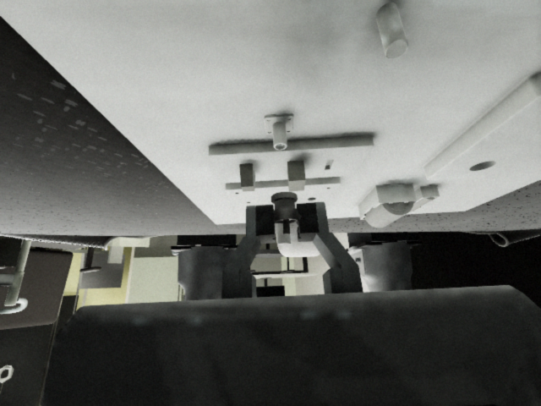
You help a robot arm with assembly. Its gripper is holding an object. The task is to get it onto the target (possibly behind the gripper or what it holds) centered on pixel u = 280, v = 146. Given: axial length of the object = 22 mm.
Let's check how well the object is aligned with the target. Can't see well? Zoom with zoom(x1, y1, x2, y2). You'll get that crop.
zoom(200, 120, 340, 260)
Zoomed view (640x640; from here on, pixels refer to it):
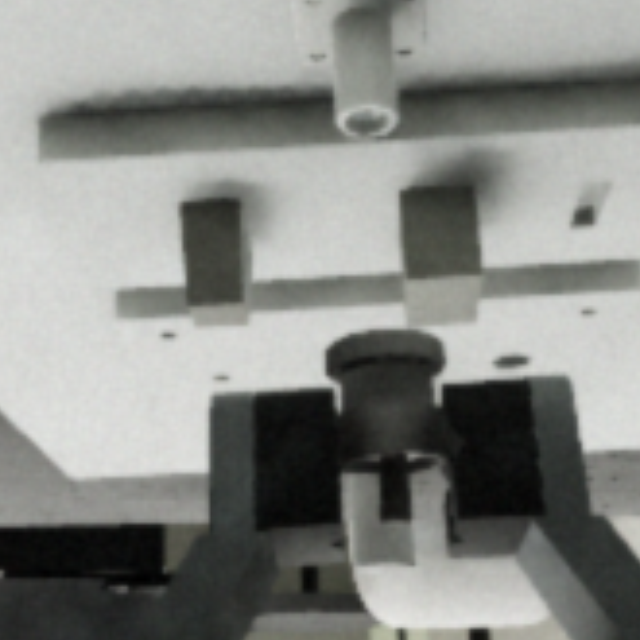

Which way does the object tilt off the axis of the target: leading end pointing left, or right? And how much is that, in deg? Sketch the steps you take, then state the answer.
Leading end at (384, 347)
20 mm back along its center line: (394, 507)
If it were straight, that would be at (394, 506)
The difference has a component of 0.2 px right
At about 8.48 px/mm, that's 0.2 / 8.48 = 0.0 mm
Its back end leans asin(0.0 / 20) = 0° that way
Answer: 0 deg
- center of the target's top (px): (367, 122)
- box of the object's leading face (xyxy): [324, 327, 444, 365]
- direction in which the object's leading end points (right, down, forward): [-0.05, -0.96, 0.29]
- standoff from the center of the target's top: 32.0 mm
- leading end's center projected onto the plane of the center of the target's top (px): (369, 121)
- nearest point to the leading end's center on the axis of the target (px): (382, 347)
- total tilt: 2 deg
